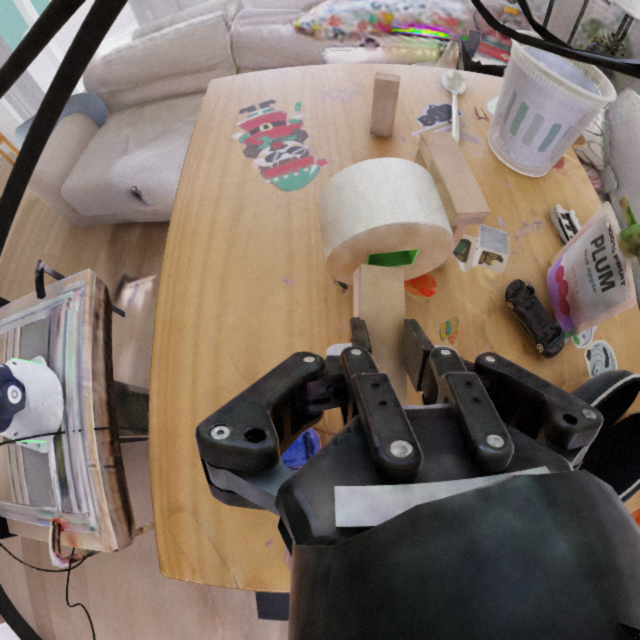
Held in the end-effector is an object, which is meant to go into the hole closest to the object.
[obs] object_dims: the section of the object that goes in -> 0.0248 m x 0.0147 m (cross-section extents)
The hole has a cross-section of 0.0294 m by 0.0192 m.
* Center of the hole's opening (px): (391, 259)
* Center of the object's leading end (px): (378, 270)
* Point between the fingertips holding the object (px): (381, 335)
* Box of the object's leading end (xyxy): [353, 263, 403, 277]
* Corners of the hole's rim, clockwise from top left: (369, 254), (417, 249), (411, 264), (367, 269)
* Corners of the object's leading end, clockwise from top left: (360, 263), (403, 268), (393, 277), (353, 272)
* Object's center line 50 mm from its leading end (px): (379, 361)
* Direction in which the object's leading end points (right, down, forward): [0.02, -0.97, 0.22]
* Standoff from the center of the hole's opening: 12.4 mm
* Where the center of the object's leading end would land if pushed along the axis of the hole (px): (373, 251)

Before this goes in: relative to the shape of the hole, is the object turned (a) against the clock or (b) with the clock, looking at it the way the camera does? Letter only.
b

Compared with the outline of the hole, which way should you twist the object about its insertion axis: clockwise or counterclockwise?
Twist it counterclockwise.

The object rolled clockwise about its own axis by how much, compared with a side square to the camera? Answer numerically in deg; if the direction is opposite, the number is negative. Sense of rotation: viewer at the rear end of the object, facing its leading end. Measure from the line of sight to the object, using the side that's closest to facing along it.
20

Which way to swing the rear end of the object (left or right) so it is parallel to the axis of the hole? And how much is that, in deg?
Right, 9°

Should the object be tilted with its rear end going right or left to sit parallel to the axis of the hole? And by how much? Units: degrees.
Right, 9°

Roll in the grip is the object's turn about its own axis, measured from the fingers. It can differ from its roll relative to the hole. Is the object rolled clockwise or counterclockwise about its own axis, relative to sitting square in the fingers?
Clockwise

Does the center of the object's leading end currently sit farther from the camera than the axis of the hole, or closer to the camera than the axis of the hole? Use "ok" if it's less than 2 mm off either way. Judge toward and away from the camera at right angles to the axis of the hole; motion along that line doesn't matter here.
Closer

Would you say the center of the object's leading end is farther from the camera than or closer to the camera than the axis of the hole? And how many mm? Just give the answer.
Closer, 15.7 mm

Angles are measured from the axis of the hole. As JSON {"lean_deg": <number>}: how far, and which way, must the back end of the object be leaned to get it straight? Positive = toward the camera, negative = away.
{"lean_deg": 2}

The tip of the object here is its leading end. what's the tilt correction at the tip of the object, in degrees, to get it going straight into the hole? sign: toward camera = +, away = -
-2°
